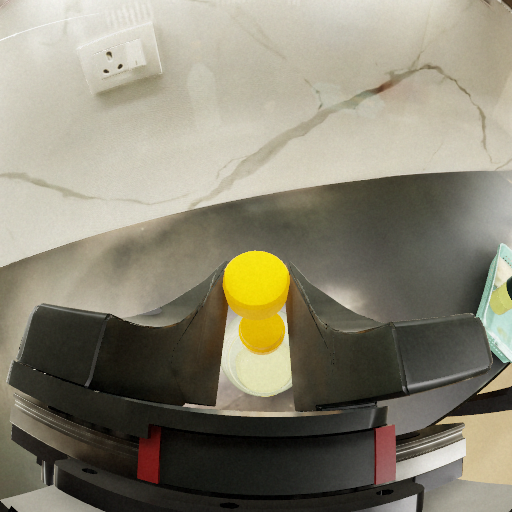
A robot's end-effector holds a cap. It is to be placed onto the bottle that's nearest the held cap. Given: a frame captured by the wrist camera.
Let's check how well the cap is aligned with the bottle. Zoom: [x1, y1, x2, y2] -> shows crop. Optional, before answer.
[180, 230, 310, 360]
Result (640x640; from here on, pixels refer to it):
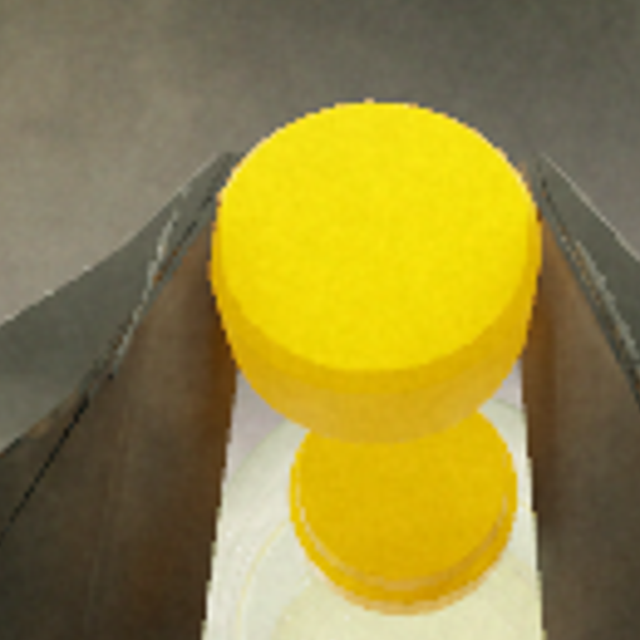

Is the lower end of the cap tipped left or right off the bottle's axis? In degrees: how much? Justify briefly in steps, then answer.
Lower end at (376, 303)
10 mm back along its center line: (374, 258)
If it were straight, that would be at (373, 261)
The difference has a component of 1.4 px right
At about 9.97 px/mm, that's 1.4 / 9.97 = 0.1 mm
Its tail end leans asin(0.1 / 10) = 1° that way, so its lower end points left
Final answer: 1 deg left

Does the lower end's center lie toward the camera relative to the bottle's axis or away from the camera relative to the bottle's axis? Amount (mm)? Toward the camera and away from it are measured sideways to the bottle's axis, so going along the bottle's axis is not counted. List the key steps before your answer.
Lower end at (376, 303), bottle at (402, 476)
Gap along the axis ≈ 33.1 mm
Pushed straight on, it lands at (385, 406)
Its miss has a component of 70.9 px away from the camera
Scale that way ≈ 7.25 px/mm
Offset = 70.9 / 7.25 = 9.8 mm
Final answer: 9.8 mm away
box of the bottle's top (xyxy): [298, 380, 506, 578]
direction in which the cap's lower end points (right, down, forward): [0.02, 0.57, 0.82]
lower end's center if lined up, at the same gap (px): (397, 386)
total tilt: 2 deg
